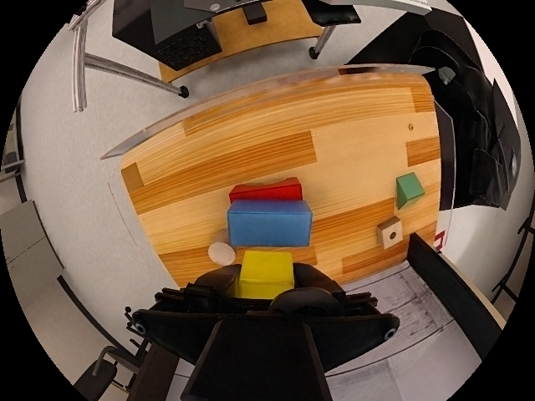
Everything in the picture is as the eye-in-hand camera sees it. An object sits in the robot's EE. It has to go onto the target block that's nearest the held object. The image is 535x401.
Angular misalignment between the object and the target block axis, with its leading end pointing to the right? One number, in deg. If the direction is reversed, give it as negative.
0
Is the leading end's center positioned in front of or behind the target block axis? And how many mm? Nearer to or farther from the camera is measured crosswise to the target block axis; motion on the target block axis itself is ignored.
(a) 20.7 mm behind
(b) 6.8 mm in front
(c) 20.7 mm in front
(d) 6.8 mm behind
a
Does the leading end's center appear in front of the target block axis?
no
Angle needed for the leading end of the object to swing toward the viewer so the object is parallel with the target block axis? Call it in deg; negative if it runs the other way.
0
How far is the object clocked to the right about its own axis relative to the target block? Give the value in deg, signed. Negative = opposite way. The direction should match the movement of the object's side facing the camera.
2
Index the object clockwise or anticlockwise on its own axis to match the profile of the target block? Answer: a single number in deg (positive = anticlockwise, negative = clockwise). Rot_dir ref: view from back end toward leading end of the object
2
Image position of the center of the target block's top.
x=269, y=231
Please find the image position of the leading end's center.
x=267, y=266
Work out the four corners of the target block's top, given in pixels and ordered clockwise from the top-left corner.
x=226, y=211, x=313, y=212, x=309, y=247, x=229, y=246
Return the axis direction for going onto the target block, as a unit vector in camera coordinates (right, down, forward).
[0.03, -0.33, 0.94]
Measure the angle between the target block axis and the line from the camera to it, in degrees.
29°
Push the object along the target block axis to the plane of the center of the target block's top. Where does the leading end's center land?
x=268, y=254
